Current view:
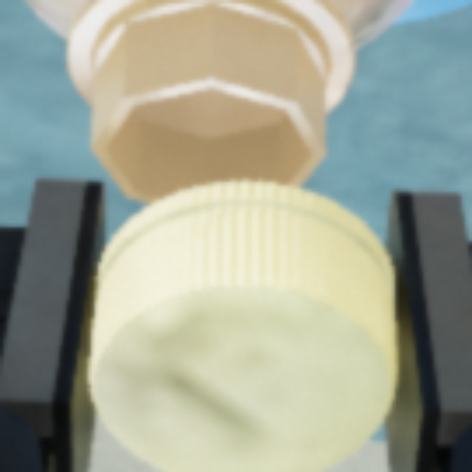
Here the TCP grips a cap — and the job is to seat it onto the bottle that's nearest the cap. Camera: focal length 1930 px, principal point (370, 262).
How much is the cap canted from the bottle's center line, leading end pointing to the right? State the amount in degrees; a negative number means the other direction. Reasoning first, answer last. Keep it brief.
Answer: Leading end at (246, 292)
10 mm back along its center line: (245, 364)
If it were straight, that would be at (245, 378)
The difference has a component of 0.2 px to the left
At about 10.22 px/mm, that's 0.2 / 10.22 = 0.0 mm
Its rear end leans asin(0.0 / 10) = 0° that way
Final answer: 0
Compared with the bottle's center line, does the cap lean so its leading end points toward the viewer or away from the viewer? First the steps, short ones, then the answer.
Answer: If it were straight, the cap would be seen about 58° from end-on
It's seen about 44° from end-on
Its rear end leans 58 - 44 = 14° toward the viewer, so its leading end points away from the viewer
Final answer: Away
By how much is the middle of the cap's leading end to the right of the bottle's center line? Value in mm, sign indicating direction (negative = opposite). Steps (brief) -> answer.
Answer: Leading end at (246, 292), bottle at (208, 152)
Gap along the axis ≈ 18.8 mm
Pushed straight on, it lands at (247, 143)
Its miss has a component of 38.7 px to the right
Scale that way ≈ 9.37 px/mm
Offset = 38.7 / 9.37 = 4.1 mm
Final answer: 4.1
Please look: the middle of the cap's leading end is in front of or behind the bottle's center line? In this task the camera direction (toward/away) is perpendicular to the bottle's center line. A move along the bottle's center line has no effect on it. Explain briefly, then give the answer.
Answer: Leading end at (246, 292), bottle at (208, 152)
Gap along the axis ≈ 18.8 mm
Pushed straight on, it lands at (247, 143)
Its miss has a component of 9.7 px toward the viewer
Scale that way ≈ 5.56 px/mm
Offset = 9.7 / 5.56 = 1.7 mm
Final answer: In front
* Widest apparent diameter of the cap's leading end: 300 px
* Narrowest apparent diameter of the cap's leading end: 215 px
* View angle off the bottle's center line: 54 degrees
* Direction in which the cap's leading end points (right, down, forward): [-0.04, -0.69, 0.73]
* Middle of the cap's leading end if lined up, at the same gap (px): (205, 301)
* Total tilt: 14 degrees
